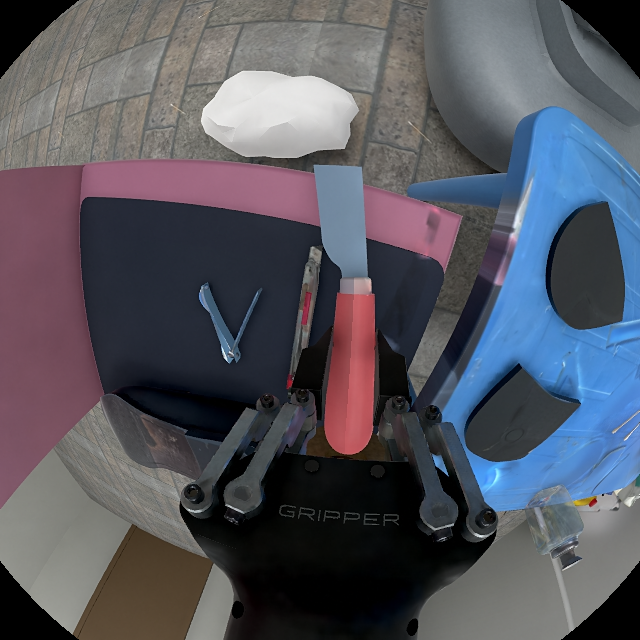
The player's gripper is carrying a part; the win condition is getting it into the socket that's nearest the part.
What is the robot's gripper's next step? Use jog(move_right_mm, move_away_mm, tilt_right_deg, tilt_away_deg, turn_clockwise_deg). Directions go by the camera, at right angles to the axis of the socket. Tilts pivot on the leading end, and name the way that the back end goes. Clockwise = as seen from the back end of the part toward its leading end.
jog(1.9, -1.9, 10, -10, 0)

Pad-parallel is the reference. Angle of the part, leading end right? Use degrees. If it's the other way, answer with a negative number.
+2
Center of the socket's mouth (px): (346, 460)
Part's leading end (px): (347, 449)
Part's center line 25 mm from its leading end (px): (348, 418)
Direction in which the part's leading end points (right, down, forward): [0.01, 0.98, 0.20]
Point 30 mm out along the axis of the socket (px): (355, 432)
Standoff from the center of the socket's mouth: 9.5 mm
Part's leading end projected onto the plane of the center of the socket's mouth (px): (344, 457)
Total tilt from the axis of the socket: 14 degrees
